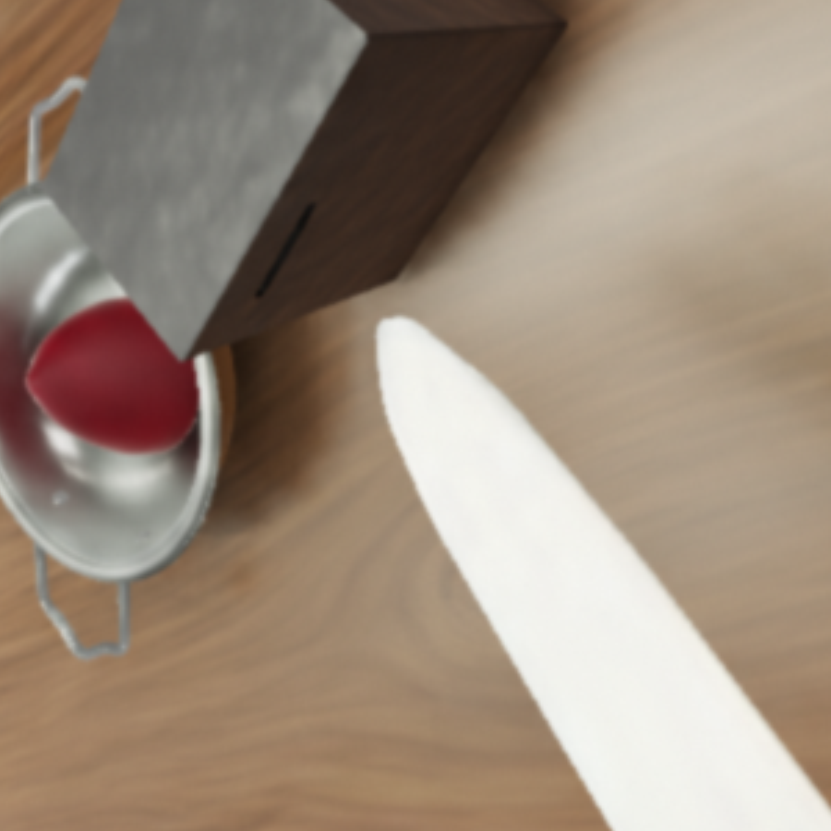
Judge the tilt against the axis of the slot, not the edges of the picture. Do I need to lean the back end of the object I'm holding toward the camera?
No.
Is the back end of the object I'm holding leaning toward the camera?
Yes.
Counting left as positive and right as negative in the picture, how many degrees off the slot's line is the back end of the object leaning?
10°
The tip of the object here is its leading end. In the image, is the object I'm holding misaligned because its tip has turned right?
Yes
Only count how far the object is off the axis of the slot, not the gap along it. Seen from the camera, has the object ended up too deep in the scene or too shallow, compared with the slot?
Too shallow
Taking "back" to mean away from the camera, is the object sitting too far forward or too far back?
too far forward
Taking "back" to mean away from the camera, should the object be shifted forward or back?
back
